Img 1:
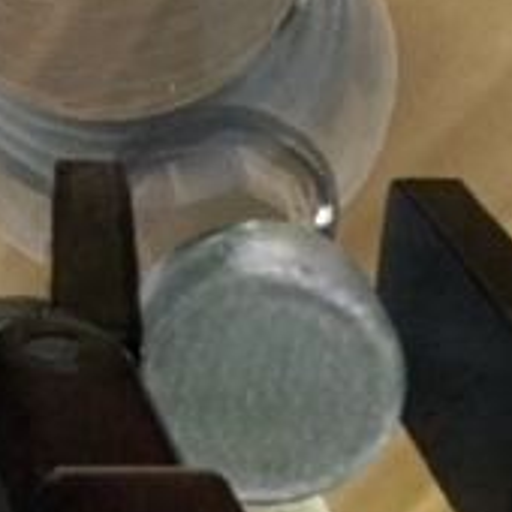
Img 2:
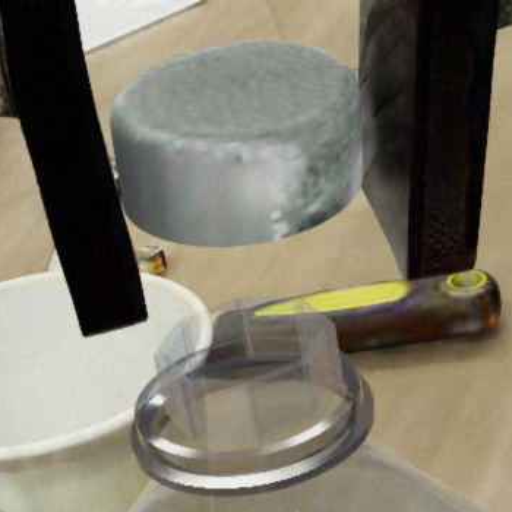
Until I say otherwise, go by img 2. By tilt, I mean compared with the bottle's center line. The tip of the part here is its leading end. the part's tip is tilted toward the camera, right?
no
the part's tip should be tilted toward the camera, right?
yes
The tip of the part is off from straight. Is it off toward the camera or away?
away
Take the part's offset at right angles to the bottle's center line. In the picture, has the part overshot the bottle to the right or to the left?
It has overshot to the right.
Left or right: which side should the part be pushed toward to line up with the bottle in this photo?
left
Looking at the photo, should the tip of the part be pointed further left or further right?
It should be pointed further right.
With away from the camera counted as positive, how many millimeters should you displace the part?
5.8 mm
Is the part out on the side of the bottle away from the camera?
No
